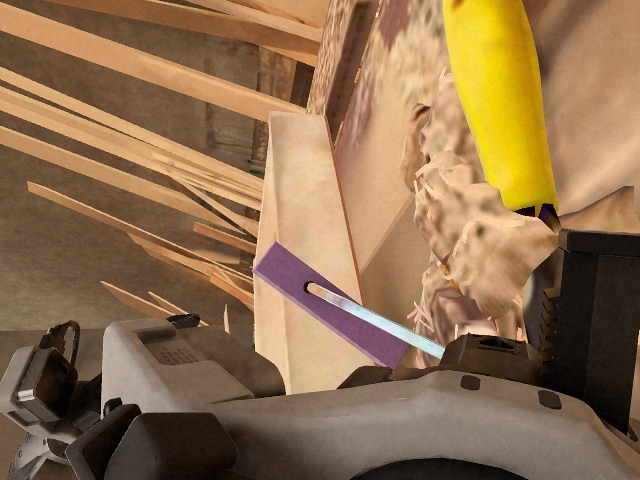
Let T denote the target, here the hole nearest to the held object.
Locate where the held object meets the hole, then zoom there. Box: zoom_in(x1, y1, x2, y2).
zoom_in(270, 230, 370, 330)
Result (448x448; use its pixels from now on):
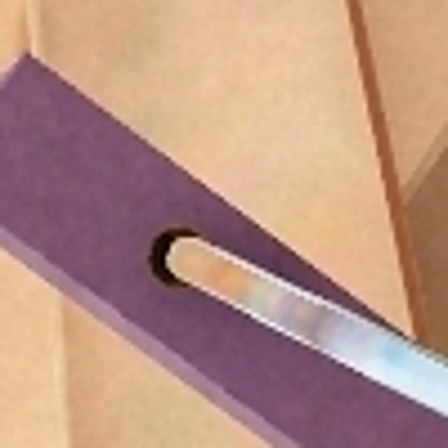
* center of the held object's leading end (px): [182, 255]
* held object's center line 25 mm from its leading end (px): [250, 289]
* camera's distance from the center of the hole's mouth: 29.3 cm
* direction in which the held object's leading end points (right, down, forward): [-0.41, -0.09, 0.91]

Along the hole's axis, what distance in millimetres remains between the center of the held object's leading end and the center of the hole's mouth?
Unclear from nearly end-on: about 0 to 18 mm. A look from the side would help.
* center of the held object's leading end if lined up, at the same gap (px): [180, 257]
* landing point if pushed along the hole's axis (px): [181, 255]

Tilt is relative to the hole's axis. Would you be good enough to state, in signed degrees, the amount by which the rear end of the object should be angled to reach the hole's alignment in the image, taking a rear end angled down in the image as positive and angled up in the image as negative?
-12°

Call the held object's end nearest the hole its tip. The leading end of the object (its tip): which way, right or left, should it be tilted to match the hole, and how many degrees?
Right, 12°
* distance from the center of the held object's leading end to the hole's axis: 0.5 mm
